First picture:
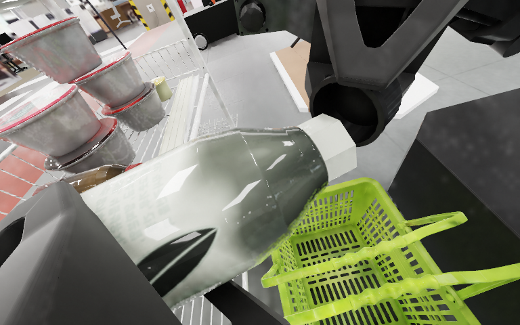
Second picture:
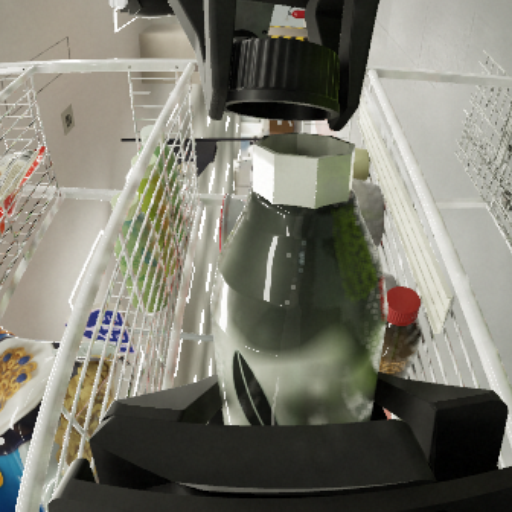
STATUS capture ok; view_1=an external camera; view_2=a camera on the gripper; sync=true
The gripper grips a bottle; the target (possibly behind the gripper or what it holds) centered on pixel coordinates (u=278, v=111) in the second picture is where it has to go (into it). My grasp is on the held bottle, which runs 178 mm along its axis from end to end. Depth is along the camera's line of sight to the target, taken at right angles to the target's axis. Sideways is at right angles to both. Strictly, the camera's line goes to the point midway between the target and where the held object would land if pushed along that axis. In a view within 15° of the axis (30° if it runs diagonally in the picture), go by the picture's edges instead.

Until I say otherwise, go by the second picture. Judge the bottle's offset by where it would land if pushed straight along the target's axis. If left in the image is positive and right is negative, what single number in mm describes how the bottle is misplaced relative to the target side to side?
-8 mm

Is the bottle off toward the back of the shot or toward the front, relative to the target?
Toward the front

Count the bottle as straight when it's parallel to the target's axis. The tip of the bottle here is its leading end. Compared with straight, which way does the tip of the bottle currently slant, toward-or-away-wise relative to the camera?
Toward the camera

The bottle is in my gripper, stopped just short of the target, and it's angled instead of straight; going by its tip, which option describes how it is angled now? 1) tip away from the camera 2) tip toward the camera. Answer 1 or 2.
2
